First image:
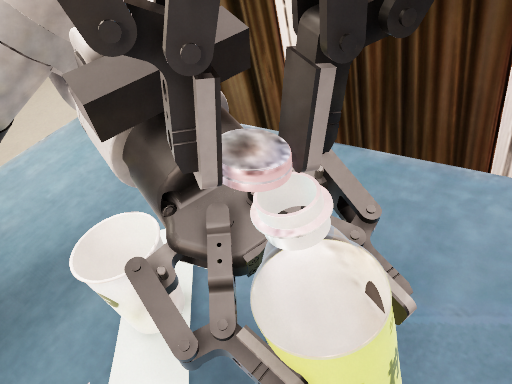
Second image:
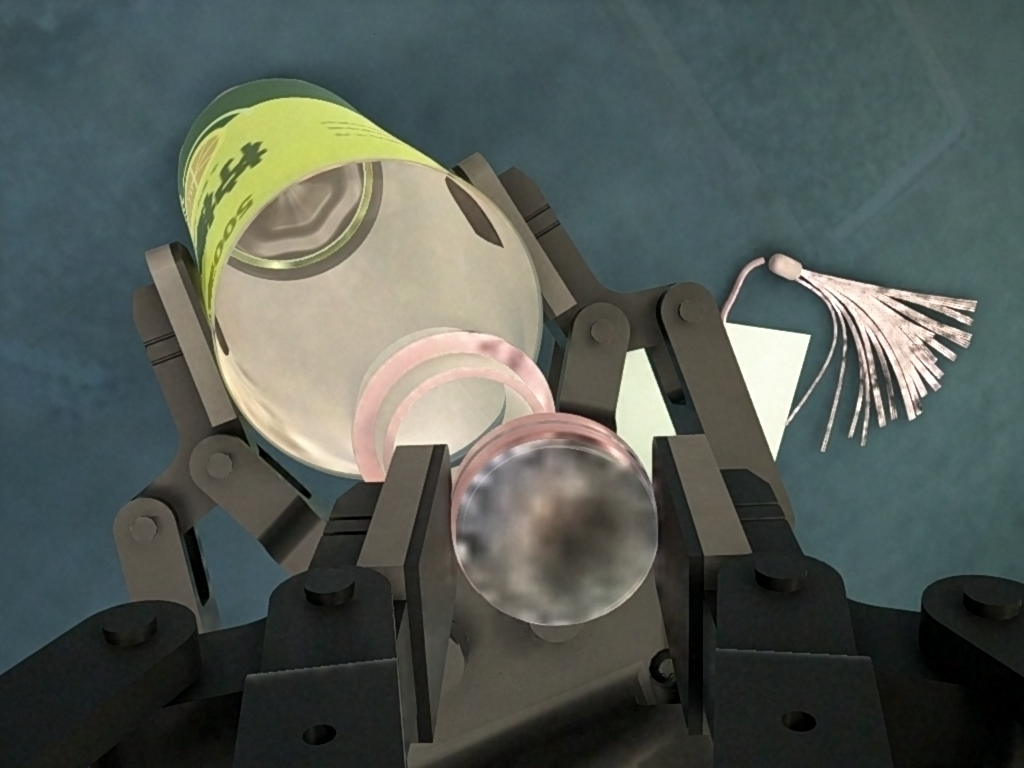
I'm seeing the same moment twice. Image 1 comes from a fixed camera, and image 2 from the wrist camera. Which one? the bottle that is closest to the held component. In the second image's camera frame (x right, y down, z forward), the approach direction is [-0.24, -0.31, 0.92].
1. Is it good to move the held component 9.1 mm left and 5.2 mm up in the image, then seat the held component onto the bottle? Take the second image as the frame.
Not yet. Tilt the held component's tail end 15.6° right and 2.7° down in the image, pivoting on its leading end. Then make that move, and guide it straight on.
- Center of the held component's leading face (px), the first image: [251, 167]
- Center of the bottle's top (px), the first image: [286, 192]
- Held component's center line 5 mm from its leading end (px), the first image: [252, 155]
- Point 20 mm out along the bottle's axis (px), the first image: [276, 147]
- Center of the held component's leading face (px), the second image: [551, 509]
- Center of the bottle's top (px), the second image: [468, 448]
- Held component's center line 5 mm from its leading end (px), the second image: [551, 523]
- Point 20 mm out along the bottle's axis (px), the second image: [501, 505]
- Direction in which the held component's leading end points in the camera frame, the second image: [0.03, -0.28, 0.96]
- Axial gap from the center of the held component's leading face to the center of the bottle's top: 12.1 mm
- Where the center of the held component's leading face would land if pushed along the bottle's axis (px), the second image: [529, 475]
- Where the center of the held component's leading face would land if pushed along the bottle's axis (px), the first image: [258, 193]
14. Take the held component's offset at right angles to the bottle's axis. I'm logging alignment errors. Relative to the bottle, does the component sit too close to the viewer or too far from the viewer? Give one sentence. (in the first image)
It sits too far from the viewer.
